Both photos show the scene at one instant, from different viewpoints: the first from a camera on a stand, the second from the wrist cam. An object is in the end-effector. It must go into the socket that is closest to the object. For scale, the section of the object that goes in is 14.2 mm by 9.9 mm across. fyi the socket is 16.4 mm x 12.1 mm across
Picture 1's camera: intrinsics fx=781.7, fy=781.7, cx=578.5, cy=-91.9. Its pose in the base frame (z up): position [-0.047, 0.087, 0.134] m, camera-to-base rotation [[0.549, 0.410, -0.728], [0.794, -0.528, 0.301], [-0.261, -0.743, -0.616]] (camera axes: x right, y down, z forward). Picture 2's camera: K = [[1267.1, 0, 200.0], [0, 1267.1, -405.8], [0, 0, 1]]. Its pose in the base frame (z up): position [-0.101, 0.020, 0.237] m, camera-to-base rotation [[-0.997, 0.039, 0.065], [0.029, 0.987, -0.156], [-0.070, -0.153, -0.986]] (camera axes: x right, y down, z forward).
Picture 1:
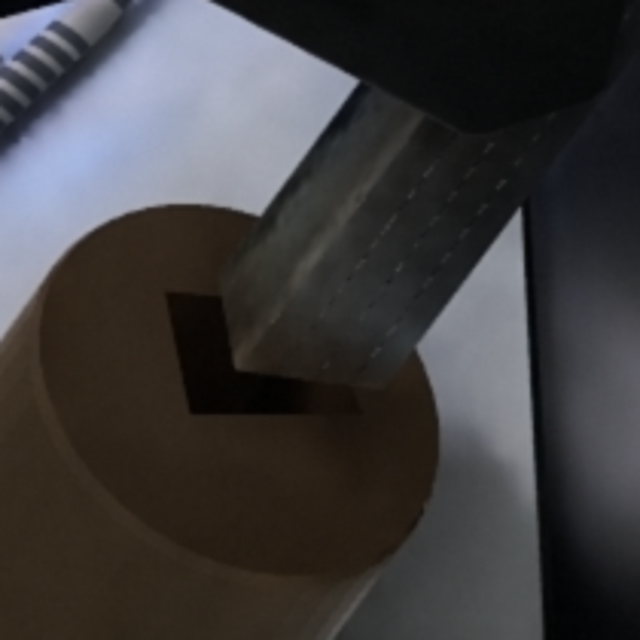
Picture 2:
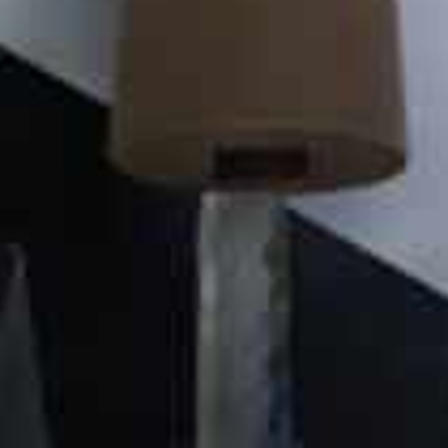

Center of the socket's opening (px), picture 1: x=265, y=353
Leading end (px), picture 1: x=299, y=335
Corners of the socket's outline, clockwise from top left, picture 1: x=164, y=291, x=322, y=306, x=362, y=414, x=187, y=417
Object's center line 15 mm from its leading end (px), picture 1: x=403, y=194
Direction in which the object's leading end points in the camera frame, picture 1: [-0.60, 0.80, 0.02]
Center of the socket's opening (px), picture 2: x=258, y=164
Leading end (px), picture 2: x=240, y=201
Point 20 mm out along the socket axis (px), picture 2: x=260, y=350
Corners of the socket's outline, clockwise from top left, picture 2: x=206, y=147, x=308, y=148, x=306, y=179, x=213, y=178
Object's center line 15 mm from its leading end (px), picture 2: x=241, y=343
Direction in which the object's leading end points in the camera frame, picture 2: [0.02, -0.81, 0.58]
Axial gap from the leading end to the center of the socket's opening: 4 mm
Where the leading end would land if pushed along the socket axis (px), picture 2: x=240, y=163
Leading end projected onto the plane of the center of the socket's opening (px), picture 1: x=269, y=375
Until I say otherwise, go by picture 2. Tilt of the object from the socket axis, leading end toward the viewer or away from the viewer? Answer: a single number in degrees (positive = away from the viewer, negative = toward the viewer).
-1
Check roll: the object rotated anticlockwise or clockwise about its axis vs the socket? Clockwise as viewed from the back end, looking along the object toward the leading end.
Clockwise
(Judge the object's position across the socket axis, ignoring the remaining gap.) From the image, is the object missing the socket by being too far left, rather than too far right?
Yes
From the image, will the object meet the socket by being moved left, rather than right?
No
